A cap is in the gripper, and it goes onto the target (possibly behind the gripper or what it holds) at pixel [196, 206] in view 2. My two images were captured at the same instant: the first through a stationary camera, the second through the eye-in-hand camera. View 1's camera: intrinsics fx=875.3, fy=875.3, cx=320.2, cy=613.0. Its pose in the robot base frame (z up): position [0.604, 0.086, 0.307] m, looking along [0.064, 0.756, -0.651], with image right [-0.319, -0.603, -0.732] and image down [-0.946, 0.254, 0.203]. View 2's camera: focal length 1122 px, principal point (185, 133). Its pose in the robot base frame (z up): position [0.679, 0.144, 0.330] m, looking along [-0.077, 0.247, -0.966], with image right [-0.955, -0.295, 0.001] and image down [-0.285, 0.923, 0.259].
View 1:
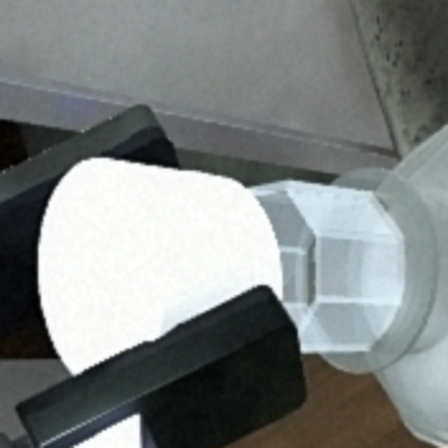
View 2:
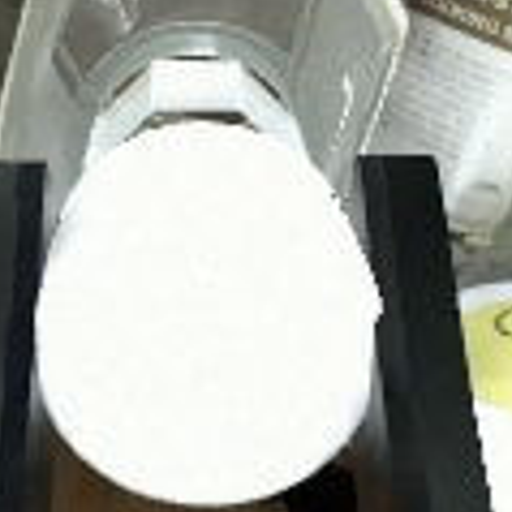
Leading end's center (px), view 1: (213, 290)
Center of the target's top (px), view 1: (267, 270)
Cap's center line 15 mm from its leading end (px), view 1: (129, 283)
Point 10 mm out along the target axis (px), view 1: (215, 267)
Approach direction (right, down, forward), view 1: [0.73, -0.20, 0.65]
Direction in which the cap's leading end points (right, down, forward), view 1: [0.70, -0.19, 0.68]
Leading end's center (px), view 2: (201, 271)
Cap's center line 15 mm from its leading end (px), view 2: (205, 327)
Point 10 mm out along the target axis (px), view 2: (198, 238)
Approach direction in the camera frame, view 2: [0.00, -0.26, 0.97]
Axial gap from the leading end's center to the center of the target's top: 9 mm
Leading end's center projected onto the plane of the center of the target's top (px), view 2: (200, 241)
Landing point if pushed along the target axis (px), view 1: (257, 292)

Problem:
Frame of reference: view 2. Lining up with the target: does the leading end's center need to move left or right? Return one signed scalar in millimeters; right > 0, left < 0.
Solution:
0

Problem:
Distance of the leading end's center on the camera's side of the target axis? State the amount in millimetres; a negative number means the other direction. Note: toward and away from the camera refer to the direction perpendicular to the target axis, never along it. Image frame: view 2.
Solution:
-4
